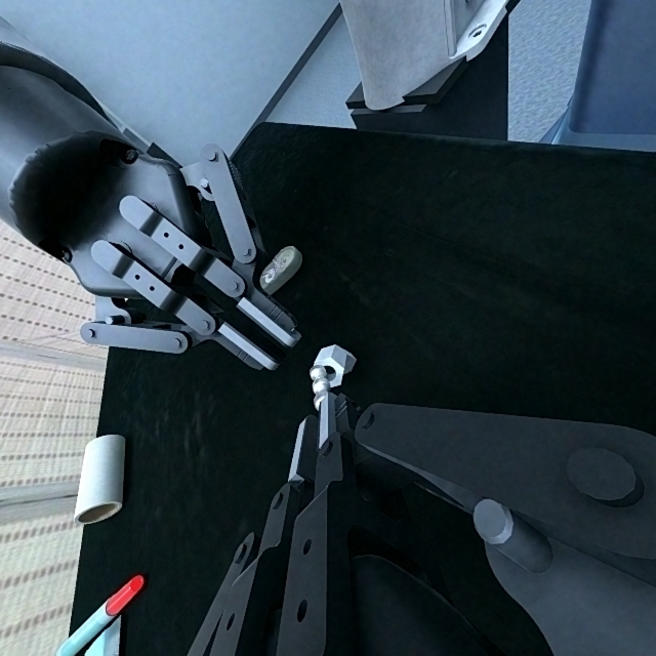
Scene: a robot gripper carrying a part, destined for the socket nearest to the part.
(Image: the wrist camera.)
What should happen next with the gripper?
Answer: Swing the part's rear end 18.8 degrees left and 3.0 degrees towards the camera, pivoting on its leading end. Move the part 0.69 cm right. Then push it straight in.
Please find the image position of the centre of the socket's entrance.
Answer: [327, 373]
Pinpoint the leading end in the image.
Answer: [317, 371]
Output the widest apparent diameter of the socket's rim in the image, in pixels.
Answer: 17
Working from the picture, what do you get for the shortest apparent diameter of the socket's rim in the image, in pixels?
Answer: 16
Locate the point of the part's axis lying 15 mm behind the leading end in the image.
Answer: [320, 383]
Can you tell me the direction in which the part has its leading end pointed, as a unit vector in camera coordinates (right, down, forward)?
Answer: [-0.17, -0.35, 0.92]
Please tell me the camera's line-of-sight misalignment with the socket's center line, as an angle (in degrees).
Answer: 23.4
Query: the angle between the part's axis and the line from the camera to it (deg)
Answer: 31.5
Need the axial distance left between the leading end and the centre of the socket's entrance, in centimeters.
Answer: 0.20
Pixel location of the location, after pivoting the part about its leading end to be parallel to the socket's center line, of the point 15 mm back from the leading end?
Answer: [313, 380]
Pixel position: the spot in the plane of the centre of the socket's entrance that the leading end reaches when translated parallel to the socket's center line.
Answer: [318, 370]
